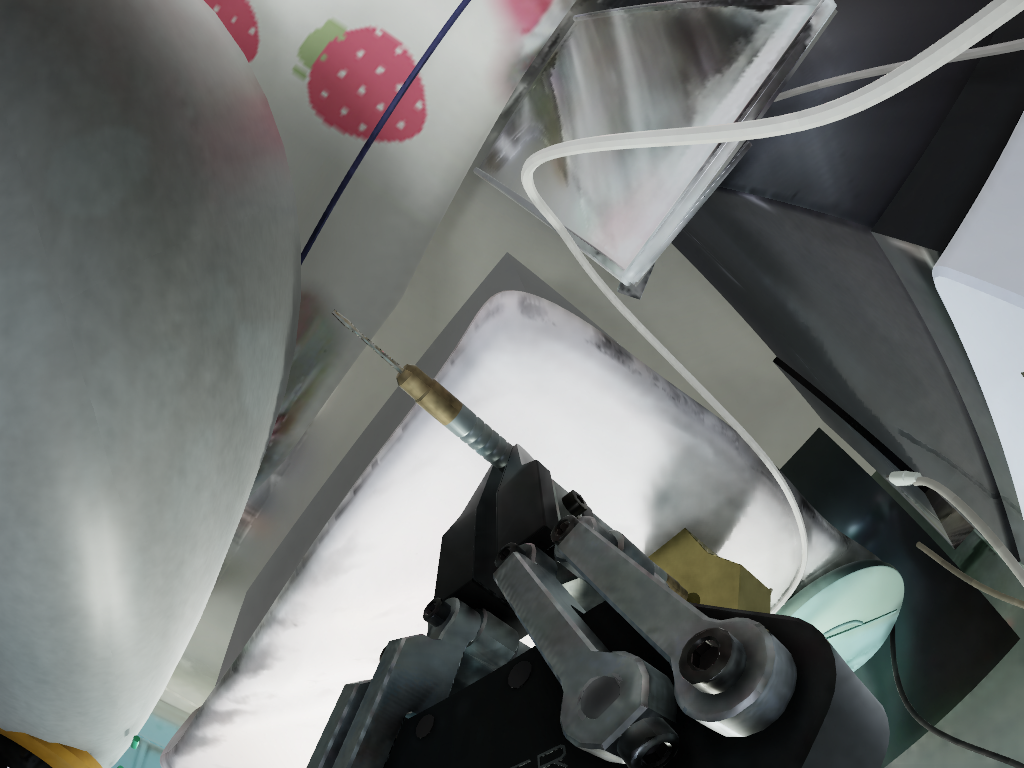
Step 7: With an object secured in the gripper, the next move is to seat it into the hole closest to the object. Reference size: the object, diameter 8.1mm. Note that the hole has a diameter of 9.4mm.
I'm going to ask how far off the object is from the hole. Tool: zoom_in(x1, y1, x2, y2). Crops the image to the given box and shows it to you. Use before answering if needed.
zoom_in(650, 550, 750, 650)
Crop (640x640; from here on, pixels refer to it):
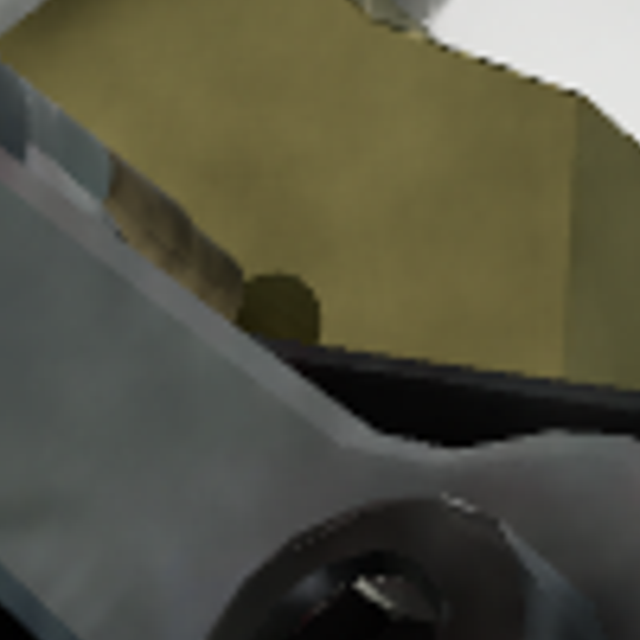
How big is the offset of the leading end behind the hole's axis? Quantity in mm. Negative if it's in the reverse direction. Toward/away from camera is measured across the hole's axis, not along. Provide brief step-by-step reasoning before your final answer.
Leading end at (204, 308), hole at (258, 339)
Gap along the axis ≈ 10.5 mm
Pushed straight in, it lands at (287, 365)
Its miss has a component of 38.9 px toward the viewer
Scale that way ≈ 11.75 px/mm
Offset = 38.9 / 11.75 = 3.3 mm
Answer: -3.3
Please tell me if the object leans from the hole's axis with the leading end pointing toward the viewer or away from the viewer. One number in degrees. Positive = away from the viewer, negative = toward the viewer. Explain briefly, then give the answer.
If it were straight, the object would be seen about 40° from end-on
It's seen about 40° from end-on
Its back end leans 40 - 40 = 0°
Answer: 0
